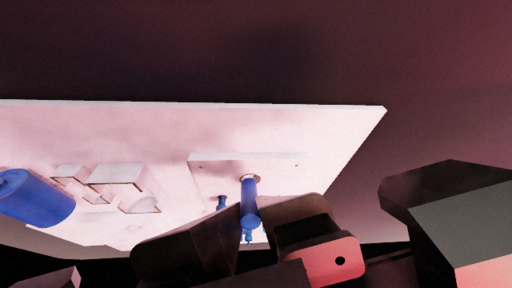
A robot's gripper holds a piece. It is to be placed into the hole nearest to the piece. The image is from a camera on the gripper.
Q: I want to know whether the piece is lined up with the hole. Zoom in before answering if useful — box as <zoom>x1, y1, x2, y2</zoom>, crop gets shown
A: <zoom>190, 160, 290, 260</zoom>
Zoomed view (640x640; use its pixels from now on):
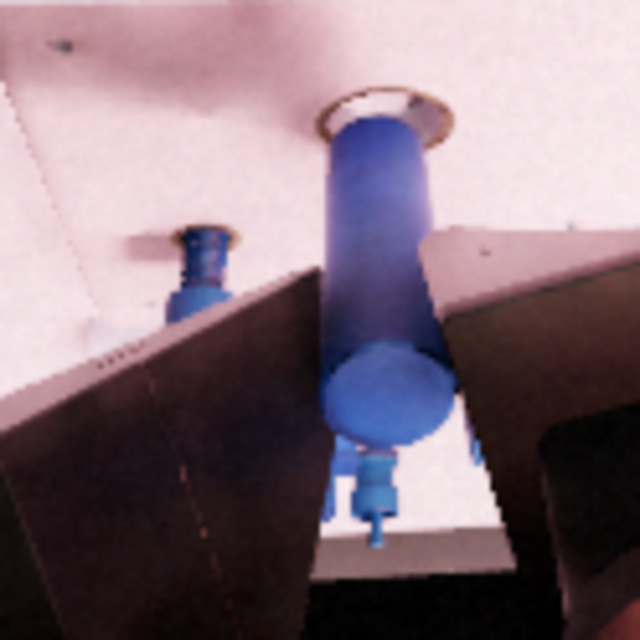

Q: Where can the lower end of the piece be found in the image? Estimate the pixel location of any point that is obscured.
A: (376, 156)

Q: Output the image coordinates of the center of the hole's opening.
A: (385, 124)

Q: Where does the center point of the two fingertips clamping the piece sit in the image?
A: (392, 272)

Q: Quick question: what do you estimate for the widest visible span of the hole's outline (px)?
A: 116 px

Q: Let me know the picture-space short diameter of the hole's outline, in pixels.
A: 60 px

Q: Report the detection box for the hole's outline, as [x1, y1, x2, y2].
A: [327, 93, 443, 154]

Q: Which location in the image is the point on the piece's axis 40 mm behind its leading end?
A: (385, 340)

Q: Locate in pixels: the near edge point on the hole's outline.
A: (384, 93)

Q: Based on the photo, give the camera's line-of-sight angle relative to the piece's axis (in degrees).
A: 33 deg

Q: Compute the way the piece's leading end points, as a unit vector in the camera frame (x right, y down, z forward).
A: [-0.07, -0.32, 0.94]

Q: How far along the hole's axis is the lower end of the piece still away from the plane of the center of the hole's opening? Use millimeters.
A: 5.4 mm

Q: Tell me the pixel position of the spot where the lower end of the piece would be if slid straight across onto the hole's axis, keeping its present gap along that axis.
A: (387, 154)

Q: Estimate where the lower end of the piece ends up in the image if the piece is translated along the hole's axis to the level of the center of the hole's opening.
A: (375, 126)

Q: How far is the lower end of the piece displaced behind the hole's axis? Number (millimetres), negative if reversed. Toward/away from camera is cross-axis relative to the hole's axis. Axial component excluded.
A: 0.3

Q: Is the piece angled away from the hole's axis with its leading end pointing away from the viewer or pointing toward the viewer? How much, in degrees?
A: Away, 27 deg
